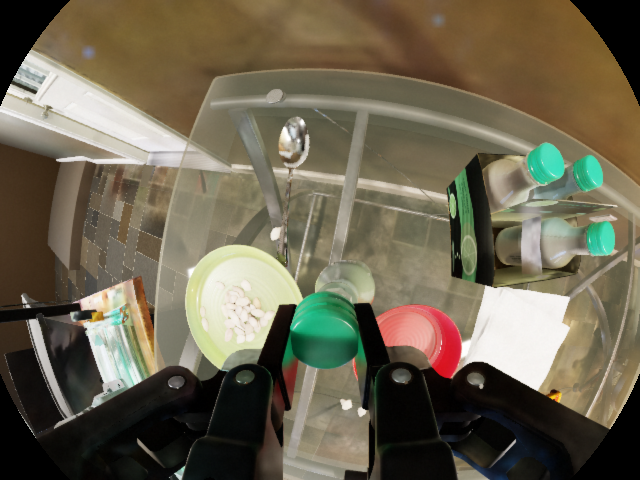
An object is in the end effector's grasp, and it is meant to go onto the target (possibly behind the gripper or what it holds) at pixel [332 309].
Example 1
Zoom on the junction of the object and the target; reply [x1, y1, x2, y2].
[270, 250, 400, 380]
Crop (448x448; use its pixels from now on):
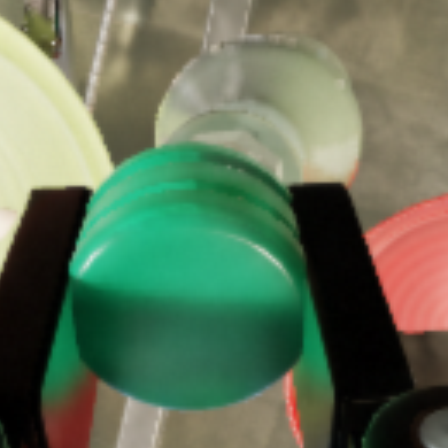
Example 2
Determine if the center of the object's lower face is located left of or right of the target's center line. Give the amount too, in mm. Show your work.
Leading end at [192, 241], target at [215, 203]
Gap along the axis ≈ 32.7 mm
Pushed straight on, it lands at [229, 184]
Its miss has a component of 14.4 px right
Scale that way ≈ 6.46 px/mm
Offset = 14.4 / 6.46 = 2.2 mm
=> 2.2 mm right
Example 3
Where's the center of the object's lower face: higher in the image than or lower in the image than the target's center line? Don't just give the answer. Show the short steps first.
Leading end at [192, 241], target at [215, 203]
Gap along the axis ≈ 32.7 mm
Pushed straight on, it lands at [229, 184]
Its miss has a component of 19.3 px up in the image
Scale that way ≈ 6.29 px/mm
Offset = 19.3 / 6.29 = 3.1 mm
=> Higher
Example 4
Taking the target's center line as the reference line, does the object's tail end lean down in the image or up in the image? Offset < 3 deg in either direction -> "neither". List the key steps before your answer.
Leading end at [192, 241]
10 mm back along its center line: [190, 287]
If it were straight, that would be at [175, 266]
The difference has a component of 21.7 px down in the image
At about 8.99 px/mm, that's 21.7 / 8.99 = 2.4 mm
Its tail end leans asin(2.4 / 10) = 14° that way, so its leading end points up in the image
=> Down
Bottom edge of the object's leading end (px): [192, 330]
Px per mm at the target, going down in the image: 6.3
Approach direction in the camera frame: [0.20, 0.06, 0.98]
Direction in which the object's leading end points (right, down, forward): [0.04, -0.18, 0.98]
